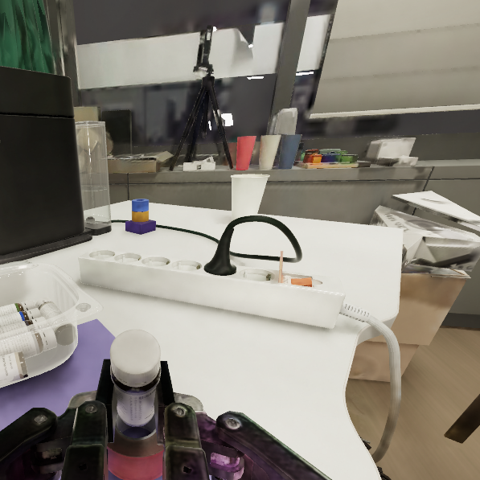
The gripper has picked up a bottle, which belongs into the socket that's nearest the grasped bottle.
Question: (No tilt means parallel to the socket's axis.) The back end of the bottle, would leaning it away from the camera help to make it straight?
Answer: Yes

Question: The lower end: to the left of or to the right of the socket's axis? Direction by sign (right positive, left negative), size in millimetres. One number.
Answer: -0.6

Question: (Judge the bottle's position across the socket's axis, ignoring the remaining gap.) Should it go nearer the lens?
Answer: Yes

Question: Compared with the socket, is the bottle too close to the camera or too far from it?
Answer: Too far
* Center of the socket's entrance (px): [137, 419]
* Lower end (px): [136, 408]
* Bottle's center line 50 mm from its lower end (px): [135, 376]
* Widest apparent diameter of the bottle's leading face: 38 px
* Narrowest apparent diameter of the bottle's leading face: 37 px
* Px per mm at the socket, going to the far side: 1.3
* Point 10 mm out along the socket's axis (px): [136, 408]
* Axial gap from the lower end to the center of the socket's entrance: 8.1 mm
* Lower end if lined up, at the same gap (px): [137, 410]
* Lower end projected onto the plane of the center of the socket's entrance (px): [136, 417]
